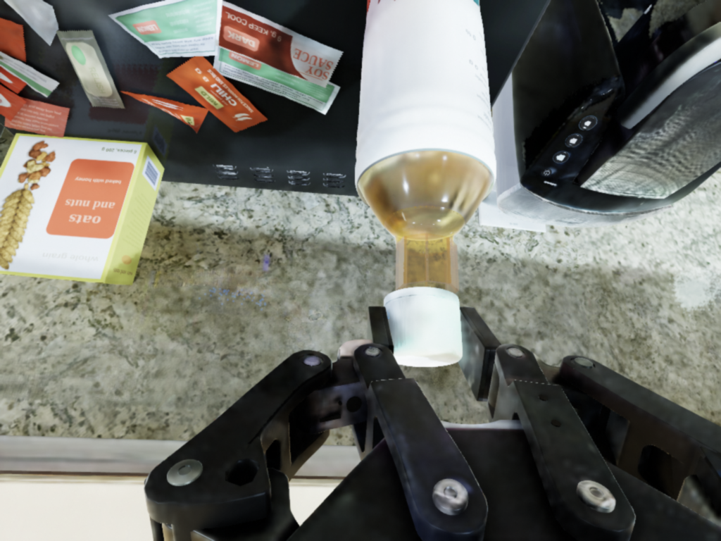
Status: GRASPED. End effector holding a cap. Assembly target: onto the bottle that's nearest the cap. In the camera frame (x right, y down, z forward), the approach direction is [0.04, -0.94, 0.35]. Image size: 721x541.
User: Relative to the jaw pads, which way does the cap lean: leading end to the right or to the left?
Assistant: right
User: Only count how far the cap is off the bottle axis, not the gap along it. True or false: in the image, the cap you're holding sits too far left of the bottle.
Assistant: True
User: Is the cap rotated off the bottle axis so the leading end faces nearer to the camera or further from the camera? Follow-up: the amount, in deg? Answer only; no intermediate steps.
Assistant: 6.0 deg further
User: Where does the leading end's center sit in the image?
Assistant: (420, 301)
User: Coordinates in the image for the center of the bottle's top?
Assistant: (426, 290)
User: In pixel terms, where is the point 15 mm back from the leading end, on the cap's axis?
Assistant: (421, 335)
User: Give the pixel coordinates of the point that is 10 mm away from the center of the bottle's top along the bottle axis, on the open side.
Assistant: (427, 313)
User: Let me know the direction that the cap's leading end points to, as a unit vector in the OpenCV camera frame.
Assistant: [0.06, -0.89, 0.45]
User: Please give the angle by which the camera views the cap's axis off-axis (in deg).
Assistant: 67.7
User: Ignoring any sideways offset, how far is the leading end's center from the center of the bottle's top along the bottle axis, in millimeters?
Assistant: 5 mm
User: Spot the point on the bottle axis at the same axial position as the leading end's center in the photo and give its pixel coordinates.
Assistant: (427, 301)
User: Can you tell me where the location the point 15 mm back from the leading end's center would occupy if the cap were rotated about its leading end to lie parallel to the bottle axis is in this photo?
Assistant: (421, 336)
